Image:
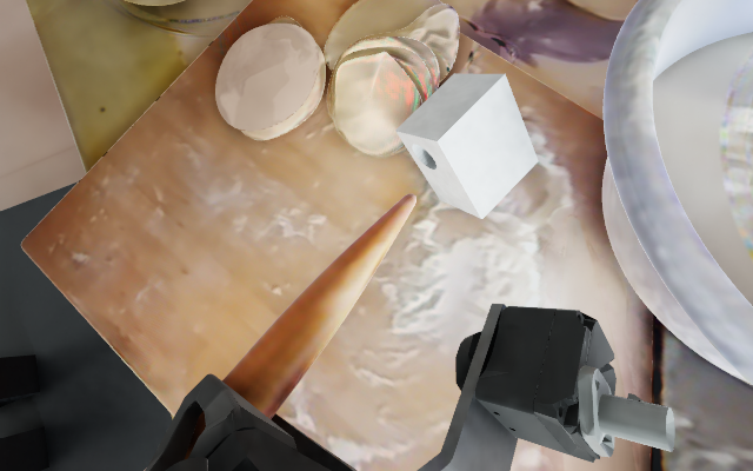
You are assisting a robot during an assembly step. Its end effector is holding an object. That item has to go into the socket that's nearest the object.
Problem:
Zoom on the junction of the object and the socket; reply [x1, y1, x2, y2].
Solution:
[350, 120, 520, 290]
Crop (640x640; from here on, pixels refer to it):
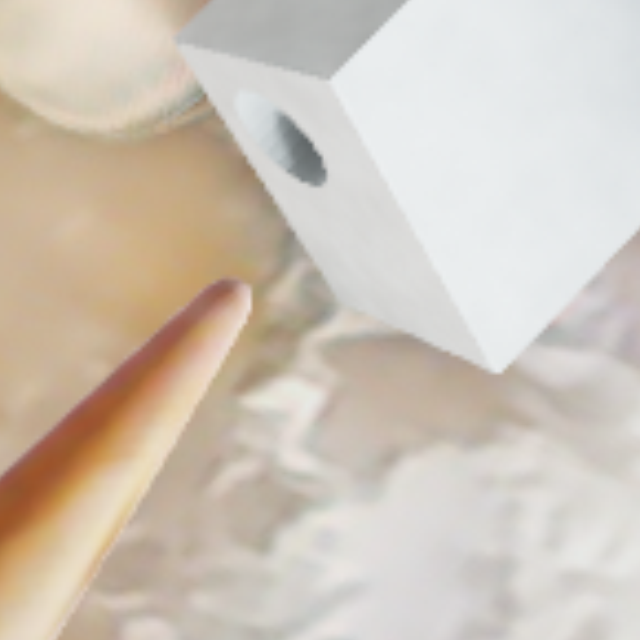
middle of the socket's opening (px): (280, 139)
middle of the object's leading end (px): (240, 285)
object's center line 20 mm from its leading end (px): (151, 394)
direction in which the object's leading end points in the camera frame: [0.61, -0.74, 0.28]
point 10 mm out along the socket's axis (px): (231, 189)
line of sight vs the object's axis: 66°
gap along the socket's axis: 19.6 mm
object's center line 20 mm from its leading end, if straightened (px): (137, 389)
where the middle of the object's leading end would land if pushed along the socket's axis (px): (339, 185)
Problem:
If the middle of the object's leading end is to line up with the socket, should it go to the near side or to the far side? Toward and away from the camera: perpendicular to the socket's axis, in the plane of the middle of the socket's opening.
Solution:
far side
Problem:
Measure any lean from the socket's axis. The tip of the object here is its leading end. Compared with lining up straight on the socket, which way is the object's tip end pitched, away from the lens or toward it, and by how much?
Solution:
Away from the lens, 10°
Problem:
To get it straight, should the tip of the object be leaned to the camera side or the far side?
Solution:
Lean it 10° to the camera side.
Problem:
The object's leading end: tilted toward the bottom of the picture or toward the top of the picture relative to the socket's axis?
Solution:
up
